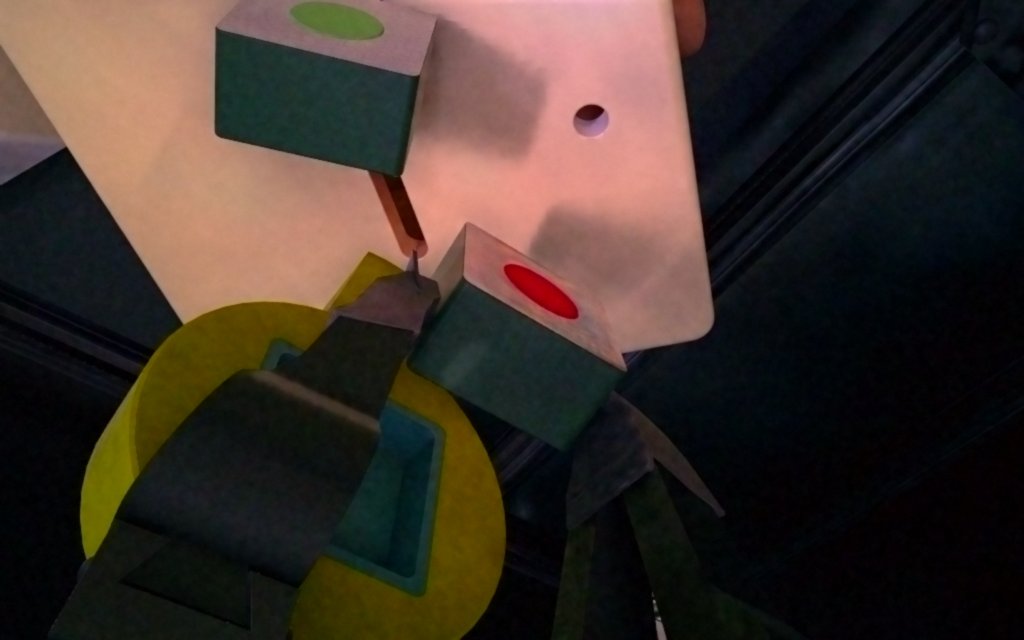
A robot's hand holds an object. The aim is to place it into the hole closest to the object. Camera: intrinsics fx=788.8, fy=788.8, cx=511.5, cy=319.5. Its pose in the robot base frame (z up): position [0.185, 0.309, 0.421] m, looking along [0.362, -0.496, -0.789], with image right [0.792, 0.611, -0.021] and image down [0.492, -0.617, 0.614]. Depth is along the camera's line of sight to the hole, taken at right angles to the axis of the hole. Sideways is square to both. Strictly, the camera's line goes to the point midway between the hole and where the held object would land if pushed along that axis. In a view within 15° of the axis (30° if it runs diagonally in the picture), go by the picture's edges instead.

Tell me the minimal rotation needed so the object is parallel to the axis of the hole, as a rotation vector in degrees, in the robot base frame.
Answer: [14, 0, -4]
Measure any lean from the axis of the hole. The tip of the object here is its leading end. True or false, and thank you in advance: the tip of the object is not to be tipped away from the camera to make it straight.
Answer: False
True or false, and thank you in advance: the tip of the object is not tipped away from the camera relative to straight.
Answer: True
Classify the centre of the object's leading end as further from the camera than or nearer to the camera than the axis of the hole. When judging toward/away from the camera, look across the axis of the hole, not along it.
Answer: further
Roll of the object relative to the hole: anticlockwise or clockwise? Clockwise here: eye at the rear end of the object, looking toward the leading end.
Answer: clockwise
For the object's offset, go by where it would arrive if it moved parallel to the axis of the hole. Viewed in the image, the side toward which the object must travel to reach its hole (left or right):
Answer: Left
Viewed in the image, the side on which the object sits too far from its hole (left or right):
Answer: Right
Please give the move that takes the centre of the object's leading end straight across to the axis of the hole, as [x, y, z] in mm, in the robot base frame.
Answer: [-17.4, 0.0, 19.0]
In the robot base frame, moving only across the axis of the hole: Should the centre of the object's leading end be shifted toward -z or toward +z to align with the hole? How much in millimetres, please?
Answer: +z, 19.0 mm
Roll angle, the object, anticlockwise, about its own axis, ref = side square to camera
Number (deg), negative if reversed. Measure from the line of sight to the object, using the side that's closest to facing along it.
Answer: 16
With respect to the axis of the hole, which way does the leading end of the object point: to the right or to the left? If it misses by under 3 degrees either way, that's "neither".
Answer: right
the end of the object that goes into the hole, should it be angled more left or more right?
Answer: left
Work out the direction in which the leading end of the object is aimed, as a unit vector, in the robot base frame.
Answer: [0.07, -0.97, 0.24]
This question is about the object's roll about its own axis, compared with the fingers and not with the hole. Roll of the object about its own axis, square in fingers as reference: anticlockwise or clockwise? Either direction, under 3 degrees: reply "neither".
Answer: neither
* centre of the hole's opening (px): (344, 459)
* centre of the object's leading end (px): (486, 370)
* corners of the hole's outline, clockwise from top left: (283, 349), (435, 432), (413, 581), (223, 494)
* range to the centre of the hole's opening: 16.4 cm
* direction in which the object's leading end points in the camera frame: [-0.54, 0.78, 0.32]
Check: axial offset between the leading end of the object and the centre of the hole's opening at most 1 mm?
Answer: no
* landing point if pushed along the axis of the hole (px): (426, 428)
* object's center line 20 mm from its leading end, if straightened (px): (545, 311)
